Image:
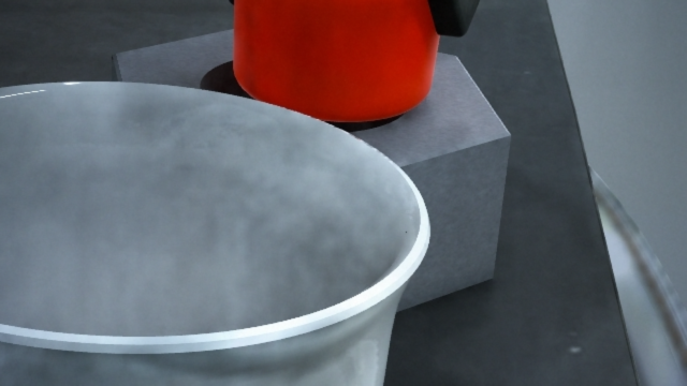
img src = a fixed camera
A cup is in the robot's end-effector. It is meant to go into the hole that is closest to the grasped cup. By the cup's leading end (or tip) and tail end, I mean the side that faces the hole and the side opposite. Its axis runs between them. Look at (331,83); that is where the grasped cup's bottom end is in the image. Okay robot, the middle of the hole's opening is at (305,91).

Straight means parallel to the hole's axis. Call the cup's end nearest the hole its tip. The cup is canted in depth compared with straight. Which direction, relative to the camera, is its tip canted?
Away from the camera

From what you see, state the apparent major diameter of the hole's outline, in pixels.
211

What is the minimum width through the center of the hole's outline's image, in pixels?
78

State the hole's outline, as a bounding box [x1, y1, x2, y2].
[200, 53, 411, 133]

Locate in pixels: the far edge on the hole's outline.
(309,54)

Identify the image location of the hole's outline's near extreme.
(301,132)

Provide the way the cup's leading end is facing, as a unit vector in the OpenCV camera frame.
[-0.09, 0.88, 0.46]

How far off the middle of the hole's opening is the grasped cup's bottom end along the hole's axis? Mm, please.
1.9 mm

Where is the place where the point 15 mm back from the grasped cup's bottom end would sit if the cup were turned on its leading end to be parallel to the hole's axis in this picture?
(336,28)

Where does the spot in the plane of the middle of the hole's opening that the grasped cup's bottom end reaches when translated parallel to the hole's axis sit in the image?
(331,90)

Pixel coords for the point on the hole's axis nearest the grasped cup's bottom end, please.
(306,84)
